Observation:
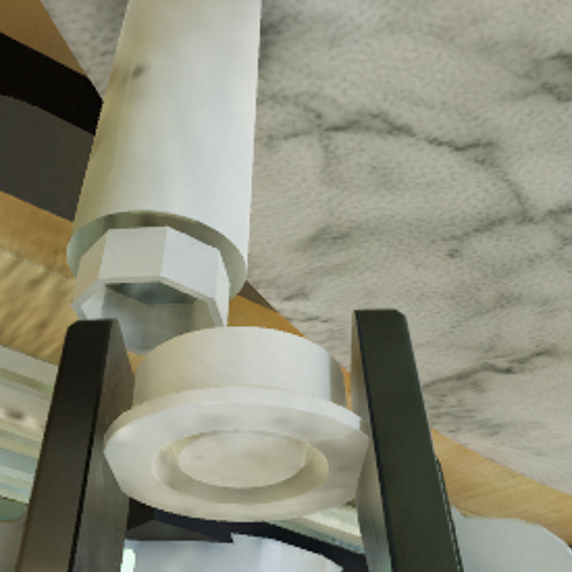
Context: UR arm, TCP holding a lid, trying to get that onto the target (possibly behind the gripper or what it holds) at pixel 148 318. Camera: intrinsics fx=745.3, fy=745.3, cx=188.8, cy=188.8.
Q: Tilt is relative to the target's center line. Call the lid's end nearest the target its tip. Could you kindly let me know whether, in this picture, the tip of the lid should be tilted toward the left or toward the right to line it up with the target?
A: The tip should be tilted toward the right.

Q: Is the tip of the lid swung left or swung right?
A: It's swung left.

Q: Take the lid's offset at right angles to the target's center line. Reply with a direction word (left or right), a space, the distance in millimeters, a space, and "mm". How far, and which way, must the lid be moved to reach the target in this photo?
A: left 13.6 mm

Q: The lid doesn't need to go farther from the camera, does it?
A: Yes, it does.

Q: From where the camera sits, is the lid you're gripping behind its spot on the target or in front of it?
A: In front

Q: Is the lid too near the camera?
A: Yes

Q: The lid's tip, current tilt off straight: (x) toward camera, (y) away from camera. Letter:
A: y

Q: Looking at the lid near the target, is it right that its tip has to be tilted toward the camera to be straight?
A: Yes

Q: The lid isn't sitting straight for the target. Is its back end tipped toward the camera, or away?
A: Toward
